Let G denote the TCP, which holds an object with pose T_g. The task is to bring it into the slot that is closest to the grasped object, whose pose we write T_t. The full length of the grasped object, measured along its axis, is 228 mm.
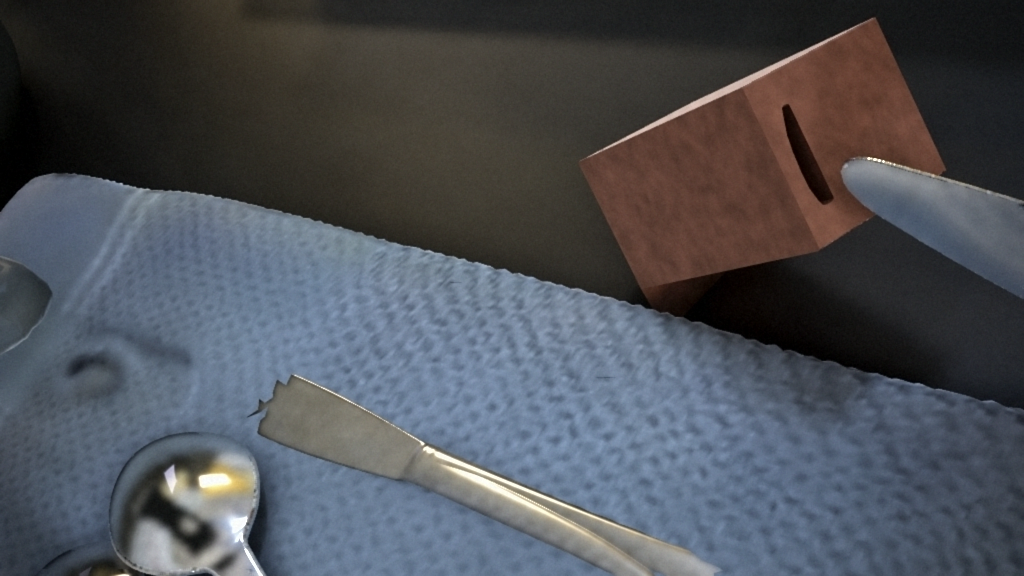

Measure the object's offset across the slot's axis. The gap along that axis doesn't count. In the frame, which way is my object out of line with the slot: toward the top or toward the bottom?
bottom
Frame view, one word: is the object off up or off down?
down
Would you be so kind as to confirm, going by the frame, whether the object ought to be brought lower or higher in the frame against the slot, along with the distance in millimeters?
Higher, 4.3 mm
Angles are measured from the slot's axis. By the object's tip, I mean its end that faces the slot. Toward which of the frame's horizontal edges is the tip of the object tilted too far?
Toward the top edge
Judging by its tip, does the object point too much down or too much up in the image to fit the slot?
up
